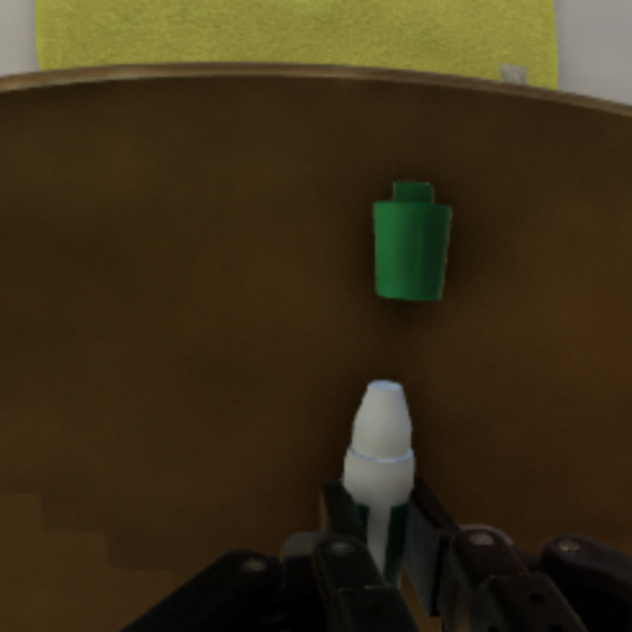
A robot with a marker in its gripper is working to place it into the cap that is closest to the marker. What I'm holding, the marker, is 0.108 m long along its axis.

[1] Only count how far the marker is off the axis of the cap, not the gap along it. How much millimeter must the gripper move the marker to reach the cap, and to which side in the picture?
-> 4.3 mm to the right
